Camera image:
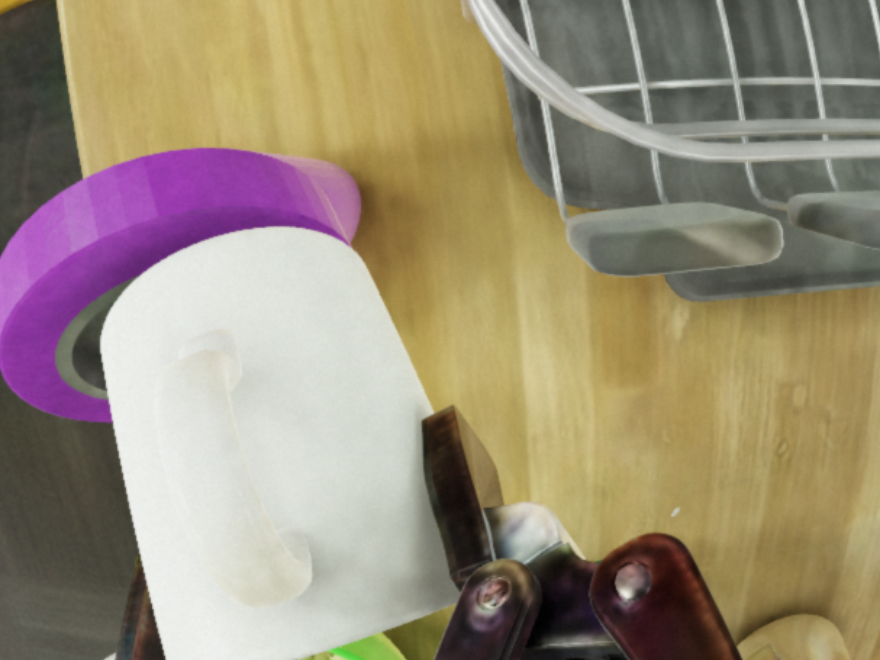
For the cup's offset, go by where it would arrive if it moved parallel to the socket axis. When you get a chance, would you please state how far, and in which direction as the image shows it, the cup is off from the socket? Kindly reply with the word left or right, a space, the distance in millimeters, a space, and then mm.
right 15 mm
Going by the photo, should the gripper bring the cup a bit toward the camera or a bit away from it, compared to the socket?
A bit away from the camera, 30 mm.
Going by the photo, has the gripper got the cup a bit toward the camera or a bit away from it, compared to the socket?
A bit toward the camera, 30 mm.
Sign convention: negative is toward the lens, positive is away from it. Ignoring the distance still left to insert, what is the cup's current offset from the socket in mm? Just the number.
-30
